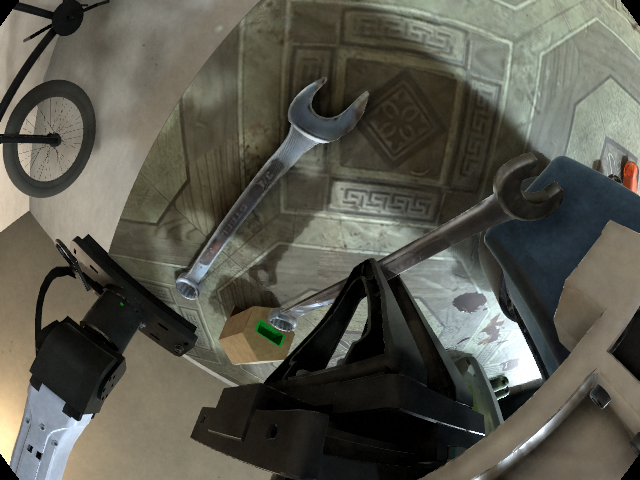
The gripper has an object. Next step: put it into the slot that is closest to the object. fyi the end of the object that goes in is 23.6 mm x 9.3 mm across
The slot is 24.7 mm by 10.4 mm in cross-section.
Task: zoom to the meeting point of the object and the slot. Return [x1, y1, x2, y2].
[210, 250, 370, 410]
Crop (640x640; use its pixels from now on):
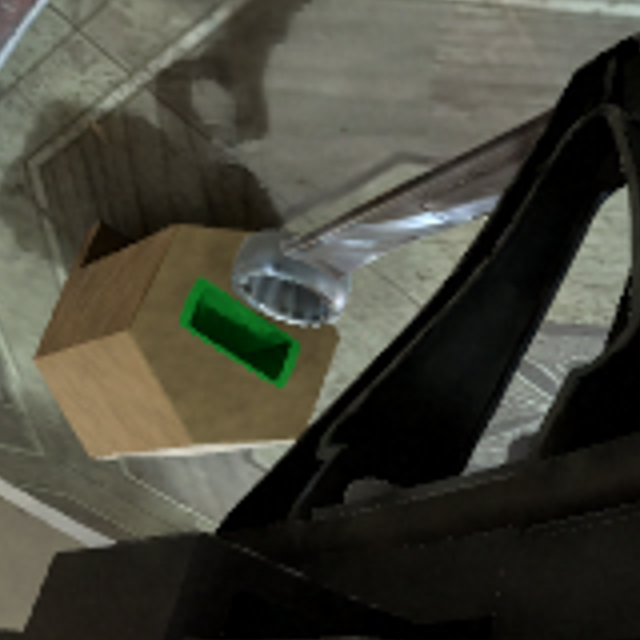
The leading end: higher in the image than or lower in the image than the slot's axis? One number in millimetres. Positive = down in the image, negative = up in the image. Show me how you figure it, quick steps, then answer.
Leading end at x=261, y=291, slot at x=241, y=334
Gap along the axis ≈ 11.0 mm
Pushed straight in, it lands at x=233, y=300
Its miss has a component of 34.8 px up in the image
Scale that way ≈ 4.66 px/mm
Offset = 34.8 / 4.66 = 7.5 mm
So: -7.5
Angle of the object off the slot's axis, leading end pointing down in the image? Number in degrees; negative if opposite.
2
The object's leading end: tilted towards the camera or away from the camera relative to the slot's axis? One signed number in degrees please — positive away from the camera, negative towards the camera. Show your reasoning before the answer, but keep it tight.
If it were straight, the object would be seen about 36° from end-on
It's seen about 33° from end-on
Its back end leans 36 - 33 = 3° towards the camera, so its leading end points away from the camera
So: 3
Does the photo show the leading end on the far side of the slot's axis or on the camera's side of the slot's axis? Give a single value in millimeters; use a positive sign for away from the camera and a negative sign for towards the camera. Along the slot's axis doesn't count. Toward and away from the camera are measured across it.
0.7
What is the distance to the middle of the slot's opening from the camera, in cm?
23.1 cm
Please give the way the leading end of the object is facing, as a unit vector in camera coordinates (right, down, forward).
[-0.63, 0.44, 0.64]
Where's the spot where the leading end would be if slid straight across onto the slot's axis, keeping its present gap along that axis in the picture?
x=270, y=326
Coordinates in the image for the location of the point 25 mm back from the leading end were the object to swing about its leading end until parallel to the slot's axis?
x=335, y=265
